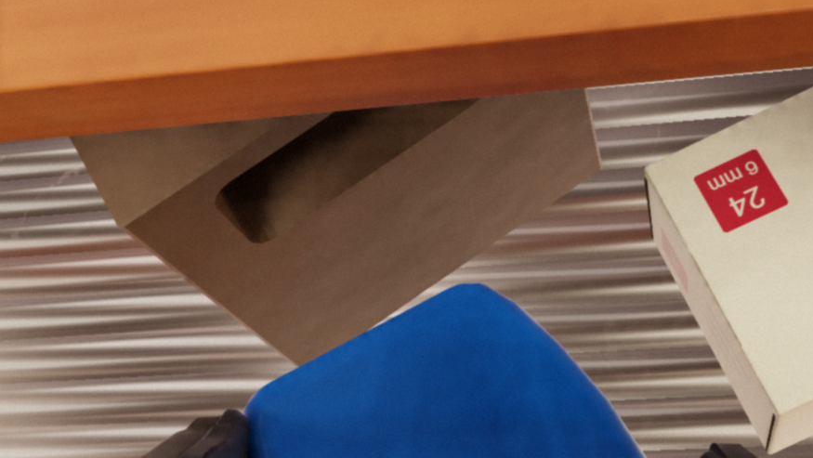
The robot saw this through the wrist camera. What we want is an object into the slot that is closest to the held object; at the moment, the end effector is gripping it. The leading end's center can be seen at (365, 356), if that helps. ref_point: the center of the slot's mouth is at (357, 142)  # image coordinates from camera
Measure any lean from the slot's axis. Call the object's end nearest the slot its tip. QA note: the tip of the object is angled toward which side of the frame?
Right
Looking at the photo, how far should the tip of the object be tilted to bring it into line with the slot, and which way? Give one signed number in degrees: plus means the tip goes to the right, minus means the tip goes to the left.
-2°
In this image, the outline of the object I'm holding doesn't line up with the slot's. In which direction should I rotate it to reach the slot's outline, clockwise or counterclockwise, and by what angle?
Counterclockwise, 13°.
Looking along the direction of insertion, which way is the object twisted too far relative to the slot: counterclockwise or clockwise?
clockwise
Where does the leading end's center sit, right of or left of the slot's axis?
left
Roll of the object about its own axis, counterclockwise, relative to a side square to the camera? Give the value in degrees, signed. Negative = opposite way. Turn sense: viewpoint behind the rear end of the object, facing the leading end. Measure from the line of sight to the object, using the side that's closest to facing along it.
-7
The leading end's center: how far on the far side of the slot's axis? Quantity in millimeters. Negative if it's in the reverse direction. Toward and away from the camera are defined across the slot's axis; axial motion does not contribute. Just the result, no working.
-7
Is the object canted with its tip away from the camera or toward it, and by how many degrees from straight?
Tip away from the camera, 2°
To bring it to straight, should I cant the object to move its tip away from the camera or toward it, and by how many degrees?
Tip toward the camera, 2°
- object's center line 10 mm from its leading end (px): (400, 415)
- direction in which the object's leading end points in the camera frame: [-0.51, -0.72, 0.47]
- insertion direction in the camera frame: [-0.54, -0.72, 0.44]
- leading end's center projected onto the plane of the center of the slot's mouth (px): (255, 180)
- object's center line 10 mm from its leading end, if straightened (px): (402, 414)
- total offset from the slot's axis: 18 mm
